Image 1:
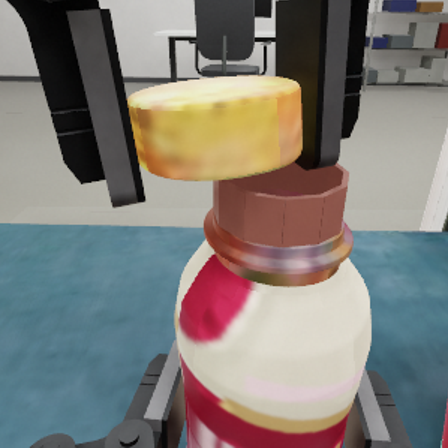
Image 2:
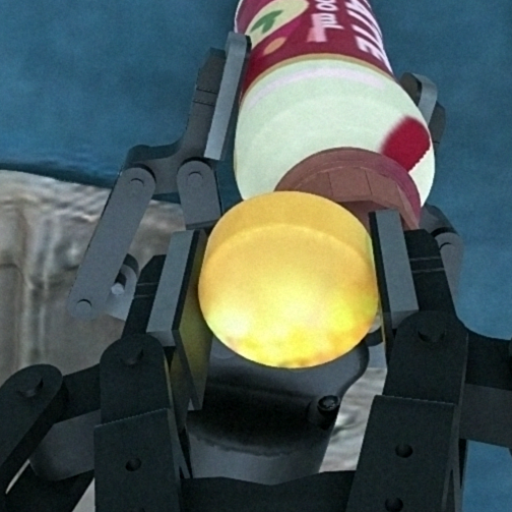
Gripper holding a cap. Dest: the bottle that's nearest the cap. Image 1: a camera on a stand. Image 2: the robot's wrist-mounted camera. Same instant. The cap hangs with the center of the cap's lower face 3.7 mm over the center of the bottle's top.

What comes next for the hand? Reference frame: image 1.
Tilt the cap's back end 4.4° right, pivoting on its leading end. Move the cap 14.6 mm right and 0.9 mm away from the camera. Then guide it straight on.
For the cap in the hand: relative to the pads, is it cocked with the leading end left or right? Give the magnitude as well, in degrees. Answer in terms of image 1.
right, 0.3°
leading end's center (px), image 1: (221, 154)
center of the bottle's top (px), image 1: (281, 169)
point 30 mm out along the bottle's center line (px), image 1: (289, 39)
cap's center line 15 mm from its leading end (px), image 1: (215, 92)
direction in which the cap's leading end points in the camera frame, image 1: [0.07, 0.92, 0.40]
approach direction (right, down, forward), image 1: [-0.01, 0.92, 0.40]
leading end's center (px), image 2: (291, 258)
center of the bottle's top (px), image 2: (351, 255)
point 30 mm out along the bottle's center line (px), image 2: (369, 343)
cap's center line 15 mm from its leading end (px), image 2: (289, 298)
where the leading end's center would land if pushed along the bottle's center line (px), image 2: (290, 248)
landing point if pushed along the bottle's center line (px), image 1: (221, 168)
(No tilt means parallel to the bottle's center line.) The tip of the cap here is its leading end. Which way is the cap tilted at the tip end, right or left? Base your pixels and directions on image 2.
Right
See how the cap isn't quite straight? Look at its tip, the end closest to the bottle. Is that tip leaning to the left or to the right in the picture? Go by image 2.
Right
